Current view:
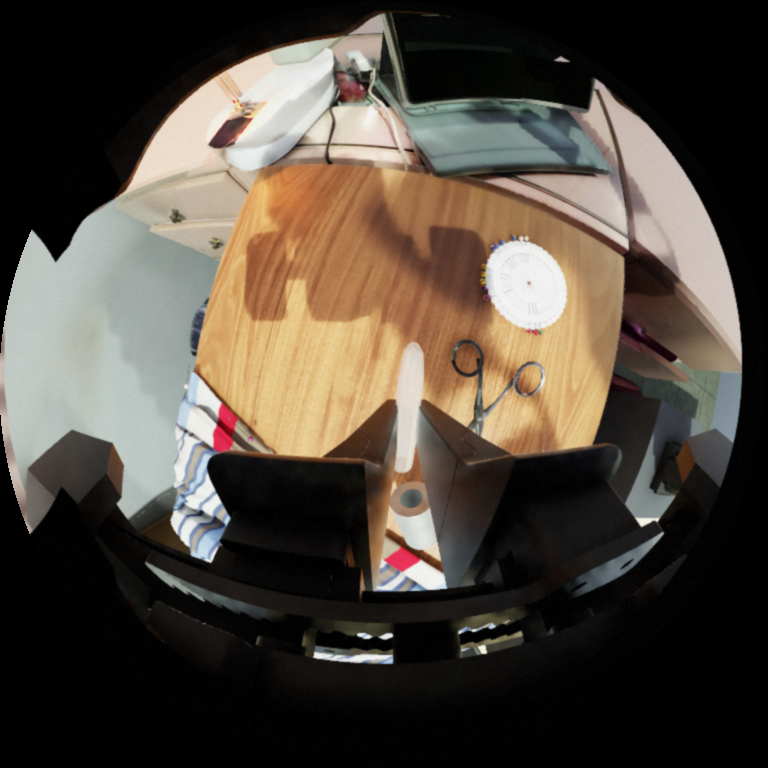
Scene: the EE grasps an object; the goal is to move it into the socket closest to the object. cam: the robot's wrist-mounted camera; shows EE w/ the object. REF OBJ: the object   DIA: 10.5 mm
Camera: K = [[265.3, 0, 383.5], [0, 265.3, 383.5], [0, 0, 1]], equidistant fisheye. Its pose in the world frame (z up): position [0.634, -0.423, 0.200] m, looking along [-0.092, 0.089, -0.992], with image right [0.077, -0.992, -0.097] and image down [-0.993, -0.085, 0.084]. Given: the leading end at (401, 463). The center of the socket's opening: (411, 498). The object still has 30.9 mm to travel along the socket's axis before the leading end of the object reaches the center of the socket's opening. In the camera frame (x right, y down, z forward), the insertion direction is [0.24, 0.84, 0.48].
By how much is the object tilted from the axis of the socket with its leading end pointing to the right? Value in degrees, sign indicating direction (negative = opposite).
-13
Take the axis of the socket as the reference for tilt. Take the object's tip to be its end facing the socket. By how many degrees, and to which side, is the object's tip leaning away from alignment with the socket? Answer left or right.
13 degrees, left
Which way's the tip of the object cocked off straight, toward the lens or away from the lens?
Away
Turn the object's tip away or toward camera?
toward
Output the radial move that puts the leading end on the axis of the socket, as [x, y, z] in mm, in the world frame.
[-0.1, 0.3, 0.0]
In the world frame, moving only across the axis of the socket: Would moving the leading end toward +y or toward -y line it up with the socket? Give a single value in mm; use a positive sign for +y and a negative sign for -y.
0.3
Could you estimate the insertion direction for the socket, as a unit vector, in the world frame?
[-0.86, -0.27, -0.43]
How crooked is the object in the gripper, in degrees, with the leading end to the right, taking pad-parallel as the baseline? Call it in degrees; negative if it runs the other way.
-1
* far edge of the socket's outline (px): (408, 489)
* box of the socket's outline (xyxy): [399, 489, 423, 508]
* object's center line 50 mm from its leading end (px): (410, 387)
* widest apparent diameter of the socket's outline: 24 px
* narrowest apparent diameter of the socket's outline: 18 px
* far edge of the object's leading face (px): (399, 455)
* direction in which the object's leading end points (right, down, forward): [-0.01, 0.77, 0.64]
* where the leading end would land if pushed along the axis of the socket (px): (412, 498)
